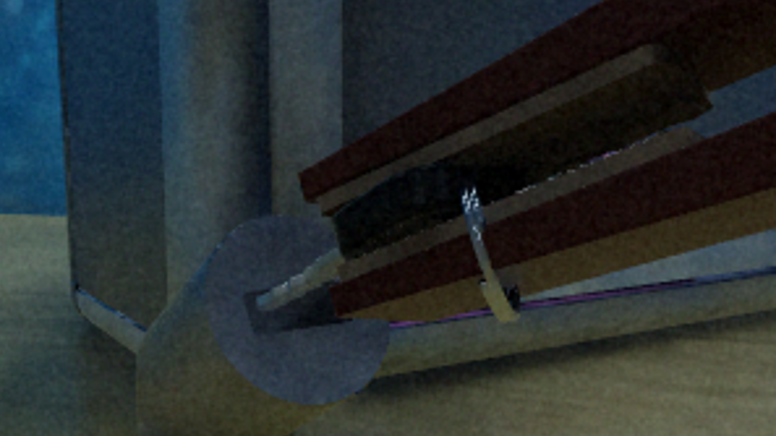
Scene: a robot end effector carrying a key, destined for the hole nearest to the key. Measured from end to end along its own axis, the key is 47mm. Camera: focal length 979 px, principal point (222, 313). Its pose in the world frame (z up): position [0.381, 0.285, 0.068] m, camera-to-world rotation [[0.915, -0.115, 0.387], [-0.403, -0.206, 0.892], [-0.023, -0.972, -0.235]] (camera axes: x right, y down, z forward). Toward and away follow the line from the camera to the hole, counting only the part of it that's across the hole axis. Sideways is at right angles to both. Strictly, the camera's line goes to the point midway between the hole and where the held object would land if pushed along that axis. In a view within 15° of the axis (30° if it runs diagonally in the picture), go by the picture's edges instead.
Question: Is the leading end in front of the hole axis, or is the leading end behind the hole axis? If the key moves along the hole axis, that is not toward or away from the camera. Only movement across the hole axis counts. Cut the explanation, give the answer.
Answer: in front

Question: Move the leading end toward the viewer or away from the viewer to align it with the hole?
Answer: away

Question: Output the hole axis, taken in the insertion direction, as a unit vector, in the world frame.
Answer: [-0.01, 0.85, -0.53]

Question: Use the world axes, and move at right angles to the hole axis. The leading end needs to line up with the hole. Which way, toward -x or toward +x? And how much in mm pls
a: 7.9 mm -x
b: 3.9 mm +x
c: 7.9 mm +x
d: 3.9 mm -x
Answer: c

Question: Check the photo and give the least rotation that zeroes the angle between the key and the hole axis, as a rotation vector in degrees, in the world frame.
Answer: [-3, -6, -10]

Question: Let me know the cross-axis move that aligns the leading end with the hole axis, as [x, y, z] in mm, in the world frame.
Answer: [7.9, 0.2, 0.0]

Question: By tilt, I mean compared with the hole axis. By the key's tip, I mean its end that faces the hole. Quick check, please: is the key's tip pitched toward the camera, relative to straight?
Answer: Yes

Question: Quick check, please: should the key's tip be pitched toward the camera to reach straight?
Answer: No

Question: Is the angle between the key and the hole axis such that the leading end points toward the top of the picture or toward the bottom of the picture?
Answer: up

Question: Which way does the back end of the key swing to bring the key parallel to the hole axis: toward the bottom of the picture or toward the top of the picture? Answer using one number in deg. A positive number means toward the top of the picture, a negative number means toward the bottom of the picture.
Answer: 9
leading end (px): (259, 307)
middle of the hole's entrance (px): (300, 306)
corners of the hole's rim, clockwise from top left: (241, 292), (344, 279), (357, 320), (253, 336)
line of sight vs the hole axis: 33°
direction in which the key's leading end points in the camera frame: [-0.53, 0.30, 0.79]
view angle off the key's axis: 40°
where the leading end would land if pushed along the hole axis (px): (253, 313)
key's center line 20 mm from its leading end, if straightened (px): (319, 251)
